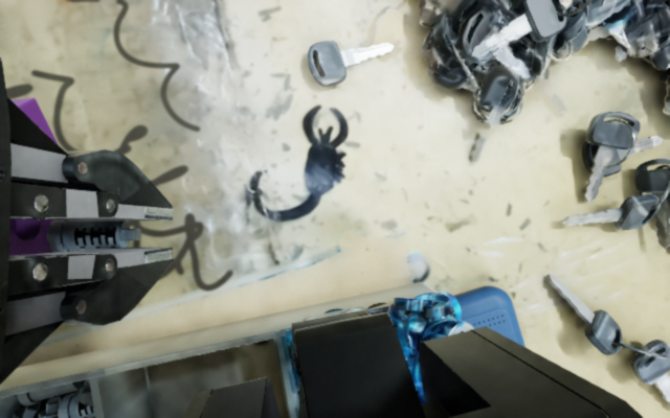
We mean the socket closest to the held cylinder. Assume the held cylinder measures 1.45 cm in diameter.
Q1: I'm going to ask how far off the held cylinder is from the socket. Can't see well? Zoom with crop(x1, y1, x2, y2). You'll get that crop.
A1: crop(0, 120, 200, 320)
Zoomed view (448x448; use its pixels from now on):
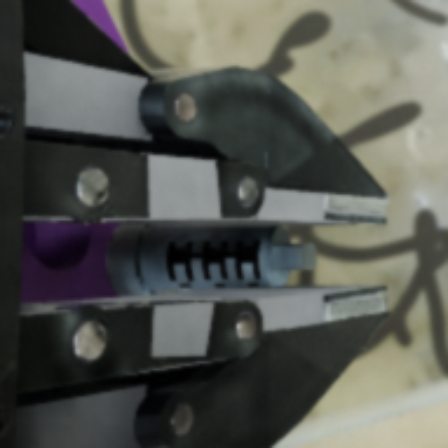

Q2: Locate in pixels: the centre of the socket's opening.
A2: (58, 225)

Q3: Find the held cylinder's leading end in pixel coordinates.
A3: (128, 258)

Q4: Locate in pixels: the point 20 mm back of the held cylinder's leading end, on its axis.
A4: (246, 257)

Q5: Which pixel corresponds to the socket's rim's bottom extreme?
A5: (65, 270)

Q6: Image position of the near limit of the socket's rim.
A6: (22, 228)

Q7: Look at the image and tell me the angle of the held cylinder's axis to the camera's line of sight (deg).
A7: 63°

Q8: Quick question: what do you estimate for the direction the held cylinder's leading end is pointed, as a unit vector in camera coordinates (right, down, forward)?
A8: [-0.99, 0.00, -0.17]

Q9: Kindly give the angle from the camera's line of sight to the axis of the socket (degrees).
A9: 55°

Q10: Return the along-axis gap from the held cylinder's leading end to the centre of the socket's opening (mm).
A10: 16.4 mm

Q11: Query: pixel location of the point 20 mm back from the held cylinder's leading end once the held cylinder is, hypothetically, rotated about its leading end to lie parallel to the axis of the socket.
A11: (240, 245)

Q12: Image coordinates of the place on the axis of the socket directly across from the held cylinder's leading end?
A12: (147, 215)

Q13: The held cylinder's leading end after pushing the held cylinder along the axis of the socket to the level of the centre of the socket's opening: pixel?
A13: (34, 270)

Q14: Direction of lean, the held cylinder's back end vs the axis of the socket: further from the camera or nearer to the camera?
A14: further

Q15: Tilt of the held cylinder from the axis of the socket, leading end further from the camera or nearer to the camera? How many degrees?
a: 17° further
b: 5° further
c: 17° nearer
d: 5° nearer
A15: d

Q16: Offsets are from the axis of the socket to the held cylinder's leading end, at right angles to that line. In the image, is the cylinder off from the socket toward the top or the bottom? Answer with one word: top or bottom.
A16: bottom

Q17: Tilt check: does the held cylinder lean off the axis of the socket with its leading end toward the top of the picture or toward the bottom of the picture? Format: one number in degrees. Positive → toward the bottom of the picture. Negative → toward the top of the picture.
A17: -7

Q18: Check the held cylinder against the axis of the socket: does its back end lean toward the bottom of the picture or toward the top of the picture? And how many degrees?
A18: down, 7°

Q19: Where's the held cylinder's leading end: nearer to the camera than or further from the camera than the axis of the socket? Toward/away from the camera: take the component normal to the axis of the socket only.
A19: nearer
